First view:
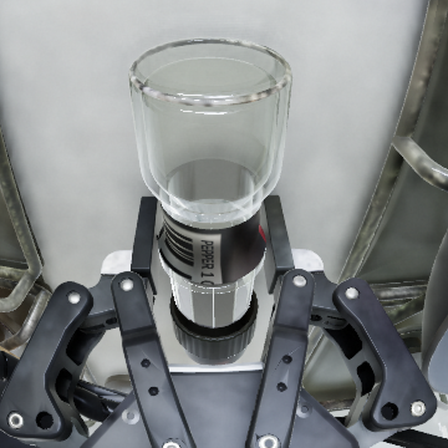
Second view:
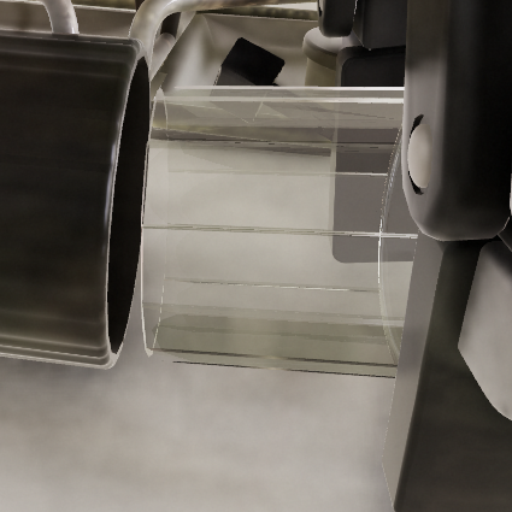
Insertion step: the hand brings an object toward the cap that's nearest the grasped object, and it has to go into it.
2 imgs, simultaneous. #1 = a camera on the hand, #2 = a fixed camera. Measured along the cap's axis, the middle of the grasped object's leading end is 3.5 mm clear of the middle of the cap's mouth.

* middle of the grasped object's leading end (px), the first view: (212, 295)
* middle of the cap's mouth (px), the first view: (213, 303)
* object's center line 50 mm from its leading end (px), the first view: (212, 226)
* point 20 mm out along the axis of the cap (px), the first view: (213, 278)
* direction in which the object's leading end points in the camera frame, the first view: [-0.02, 0.81, 0.58]
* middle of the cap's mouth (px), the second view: (131, 208)
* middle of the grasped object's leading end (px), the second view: (156, 224)
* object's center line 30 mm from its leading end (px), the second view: (384, 233)
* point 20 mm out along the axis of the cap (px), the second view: (281, 223)
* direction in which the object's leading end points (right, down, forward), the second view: [-0.99, -0.05, 0.13]
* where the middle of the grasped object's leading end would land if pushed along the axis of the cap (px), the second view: (131, 221)
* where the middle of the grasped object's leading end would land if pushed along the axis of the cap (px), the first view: (213, 299)
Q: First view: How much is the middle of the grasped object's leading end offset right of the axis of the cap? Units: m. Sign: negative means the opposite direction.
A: -0.0004
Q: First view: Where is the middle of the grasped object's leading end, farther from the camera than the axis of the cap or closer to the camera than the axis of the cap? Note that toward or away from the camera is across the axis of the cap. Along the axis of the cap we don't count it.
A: farther
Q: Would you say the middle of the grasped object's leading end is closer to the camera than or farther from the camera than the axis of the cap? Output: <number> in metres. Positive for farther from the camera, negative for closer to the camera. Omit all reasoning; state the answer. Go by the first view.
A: 0.0023
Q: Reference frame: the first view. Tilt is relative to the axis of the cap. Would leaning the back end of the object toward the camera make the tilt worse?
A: Yes
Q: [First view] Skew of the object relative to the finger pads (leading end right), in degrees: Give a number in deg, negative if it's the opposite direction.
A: 1
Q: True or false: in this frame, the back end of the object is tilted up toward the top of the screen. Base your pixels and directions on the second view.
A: True
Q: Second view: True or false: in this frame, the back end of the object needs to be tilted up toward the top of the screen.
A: False
